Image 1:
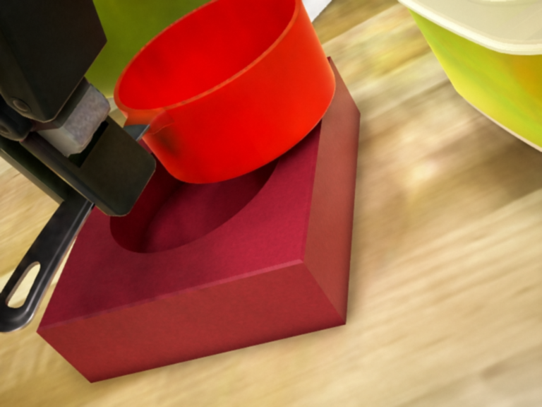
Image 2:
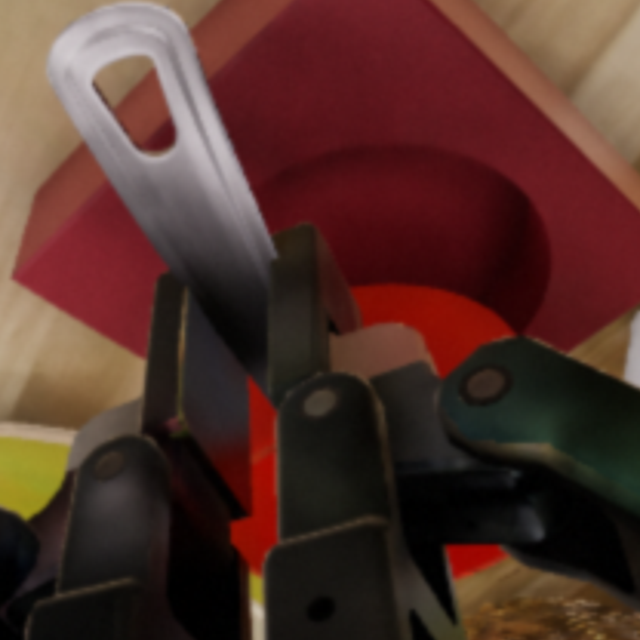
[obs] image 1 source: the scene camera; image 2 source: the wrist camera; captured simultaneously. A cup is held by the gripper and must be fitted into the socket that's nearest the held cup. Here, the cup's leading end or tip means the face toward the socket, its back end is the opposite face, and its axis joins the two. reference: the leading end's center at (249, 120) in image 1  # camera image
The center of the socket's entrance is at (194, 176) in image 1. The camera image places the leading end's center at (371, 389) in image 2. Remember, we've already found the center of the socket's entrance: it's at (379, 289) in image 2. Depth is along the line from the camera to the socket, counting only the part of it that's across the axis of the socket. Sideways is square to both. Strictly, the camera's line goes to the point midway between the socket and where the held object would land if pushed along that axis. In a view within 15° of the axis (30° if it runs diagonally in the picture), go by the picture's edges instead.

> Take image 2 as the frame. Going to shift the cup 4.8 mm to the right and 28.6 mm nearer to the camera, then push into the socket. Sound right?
No. Swing the cup's back end 2 deg nearer to the camera, pivoting on its leading end. Then make that move, and guide it straight in.
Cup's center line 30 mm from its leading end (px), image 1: (210, 54)
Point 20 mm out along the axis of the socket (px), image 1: (164, 135)
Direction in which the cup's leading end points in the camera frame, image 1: [0.44, 0.71, 0.55]
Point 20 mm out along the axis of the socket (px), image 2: (390, 360)
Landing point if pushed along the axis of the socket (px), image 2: (370, 381)
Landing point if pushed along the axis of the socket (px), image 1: (252, 125)
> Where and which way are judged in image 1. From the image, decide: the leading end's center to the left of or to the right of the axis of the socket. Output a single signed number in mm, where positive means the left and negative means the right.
-28.2
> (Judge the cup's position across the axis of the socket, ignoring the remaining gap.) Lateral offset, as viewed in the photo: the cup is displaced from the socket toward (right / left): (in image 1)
Right
